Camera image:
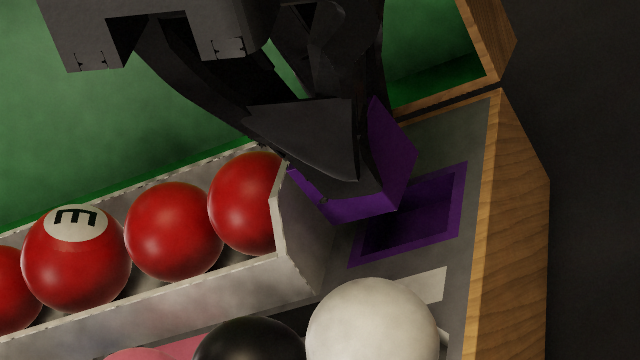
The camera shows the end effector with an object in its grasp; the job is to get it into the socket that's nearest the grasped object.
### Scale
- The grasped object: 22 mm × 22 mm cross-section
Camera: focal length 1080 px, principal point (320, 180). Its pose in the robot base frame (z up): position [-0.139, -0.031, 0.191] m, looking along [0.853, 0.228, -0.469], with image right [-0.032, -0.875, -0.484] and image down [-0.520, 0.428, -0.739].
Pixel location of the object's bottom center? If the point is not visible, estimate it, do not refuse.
(376, 190)

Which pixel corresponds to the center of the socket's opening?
(408, 213)

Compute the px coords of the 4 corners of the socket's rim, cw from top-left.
(375, 196), (455, 171), (445, 232), (359, 257)

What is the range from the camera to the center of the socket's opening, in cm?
28.8 cm

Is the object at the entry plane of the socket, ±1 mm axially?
no

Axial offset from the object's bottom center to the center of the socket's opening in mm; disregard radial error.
8 mm

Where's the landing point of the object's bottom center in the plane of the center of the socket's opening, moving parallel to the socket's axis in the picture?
(390, 211)

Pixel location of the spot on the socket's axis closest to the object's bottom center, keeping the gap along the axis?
(394, 191)

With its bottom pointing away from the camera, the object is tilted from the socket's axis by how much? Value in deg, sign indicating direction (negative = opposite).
0

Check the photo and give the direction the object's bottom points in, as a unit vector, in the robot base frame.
[0.02, -0.10, -0.99]

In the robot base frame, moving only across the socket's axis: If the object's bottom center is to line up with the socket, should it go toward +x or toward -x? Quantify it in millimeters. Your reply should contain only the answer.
-x, 5 mm

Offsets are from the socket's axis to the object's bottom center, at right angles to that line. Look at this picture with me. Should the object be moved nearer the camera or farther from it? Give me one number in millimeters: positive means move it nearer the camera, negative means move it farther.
+6 mm

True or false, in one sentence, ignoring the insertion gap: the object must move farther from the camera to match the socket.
False, it must not move farther from the camera.

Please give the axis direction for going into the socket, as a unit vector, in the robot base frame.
[0.00, 0.00, -1.00]

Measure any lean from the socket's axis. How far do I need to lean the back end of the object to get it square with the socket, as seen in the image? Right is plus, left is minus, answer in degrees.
6°

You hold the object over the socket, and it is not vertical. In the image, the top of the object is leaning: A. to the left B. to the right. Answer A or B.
A

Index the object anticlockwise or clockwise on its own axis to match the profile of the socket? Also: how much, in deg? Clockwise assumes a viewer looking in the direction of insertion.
anticlockwise, 11 deg

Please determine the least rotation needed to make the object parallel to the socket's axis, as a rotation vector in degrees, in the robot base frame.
[6, 1, 0]
